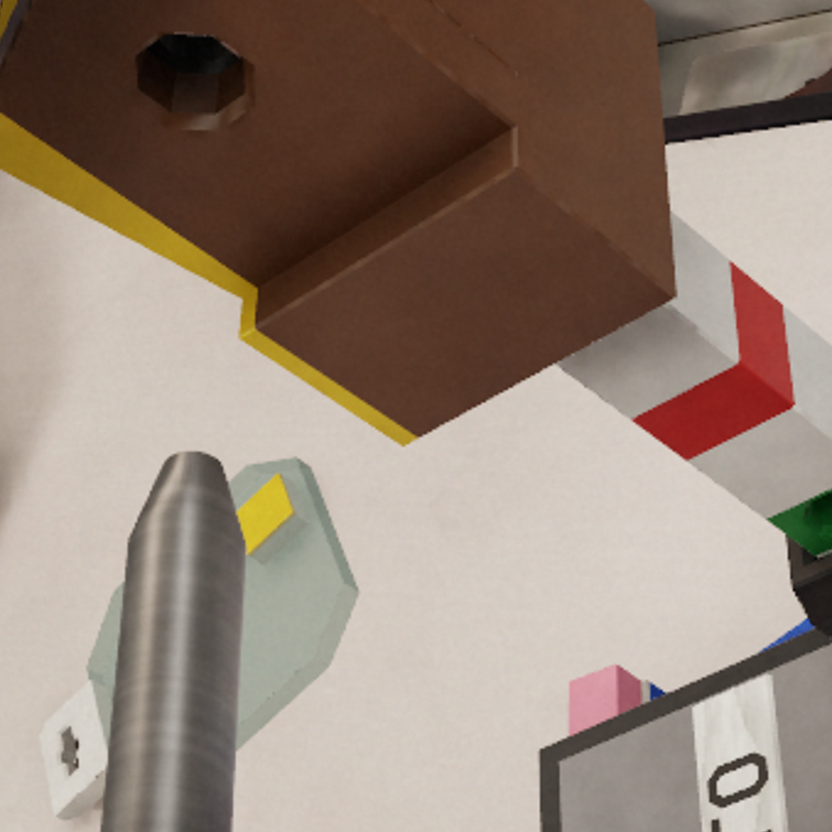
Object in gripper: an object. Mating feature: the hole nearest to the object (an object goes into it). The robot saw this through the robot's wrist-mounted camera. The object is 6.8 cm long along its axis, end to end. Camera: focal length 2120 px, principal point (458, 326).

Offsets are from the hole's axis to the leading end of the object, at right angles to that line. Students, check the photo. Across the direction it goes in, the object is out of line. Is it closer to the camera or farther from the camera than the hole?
Farther

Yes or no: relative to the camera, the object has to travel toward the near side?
Yes

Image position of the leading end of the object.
(193, 465)

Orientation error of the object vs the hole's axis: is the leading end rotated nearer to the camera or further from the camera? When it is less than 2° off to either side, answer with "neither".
neither

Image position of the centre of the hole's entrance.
(189, 81)

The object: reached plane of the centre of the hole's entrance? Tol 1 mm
No

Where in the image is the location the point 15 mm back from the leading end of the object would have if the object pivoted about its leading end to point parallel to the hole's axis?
(170, 679)

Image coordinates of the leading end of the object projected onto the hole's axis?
(145, 428)

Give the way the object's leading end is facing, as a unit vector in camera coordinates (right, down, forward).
[-0.02, -0.76, 0.65]

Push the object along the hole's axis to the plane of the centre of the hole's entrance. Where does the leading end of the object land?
(229, 121)

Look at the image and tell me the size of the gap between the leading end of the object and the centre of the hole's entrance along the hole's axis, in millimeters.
30 mm

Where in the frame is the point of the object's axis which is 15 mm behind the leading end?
(177, 679)

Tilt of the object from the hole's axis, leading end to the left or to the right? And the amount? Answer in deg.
Left, 1°

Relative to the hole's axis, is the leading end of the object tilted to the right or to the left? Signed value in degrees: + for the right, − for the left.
-1
